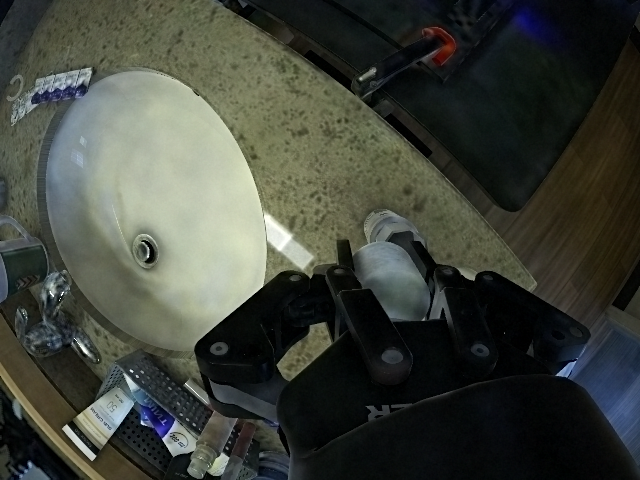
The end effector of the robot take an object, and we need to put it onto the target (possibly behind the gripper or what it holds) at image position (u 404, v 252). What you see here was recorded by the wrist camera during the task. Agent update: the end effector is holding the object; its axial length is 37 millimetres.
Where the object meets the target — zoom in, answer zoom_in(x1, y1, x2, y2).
zoom_in(280, 190, 440, 350)
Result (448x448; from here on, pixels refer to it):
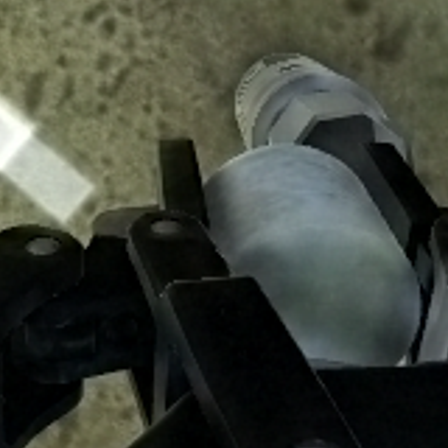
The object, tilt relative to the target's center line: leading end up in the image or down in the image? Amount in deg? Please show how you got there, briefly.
Leading end at (280, 224)
30 mm back along its center line: (308, 303)
If it were straight, that would be at (299, 274)
The difference has a component of 29.9 px down in the image
At about 5.89 px/mm, that's 29.9 / 5.89 = 5.1 mm
Its tail end leans asin(5.1 / 30) = 10° that way, so its leading end points up in the image
So: up, 10°
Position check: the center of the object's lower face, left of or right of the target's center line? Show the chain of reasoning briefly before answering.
Leading end at (280, 224), target at (349, 175)
Gap along the axis ≈ 15.7 mm
Pushed straight on, it lands at (272, 204)
Its miss has a component of 75.8 px left
Scale that way ≈ 4.68 px/mm
Offset = 75.8 / 4.68 = 16.2 mm
So: left
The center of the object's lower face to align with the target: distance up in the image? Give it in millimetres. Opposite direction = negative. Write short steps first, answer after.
Leading end at (280, 224), target at (349, 175)
Gap along the axis ≈ 15.7 mm
Pushed straight on, it lands at (272, 204)
Its miss has a component of 30.0 px down in the image
Scale that way ≈ 4.65 px/mm
Offset = 30.0 / 4.65 = 6.5 mm
So: 6.5
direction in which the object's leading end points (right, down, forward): [0.03, -0.33, 0.94]
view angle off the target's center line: 16°
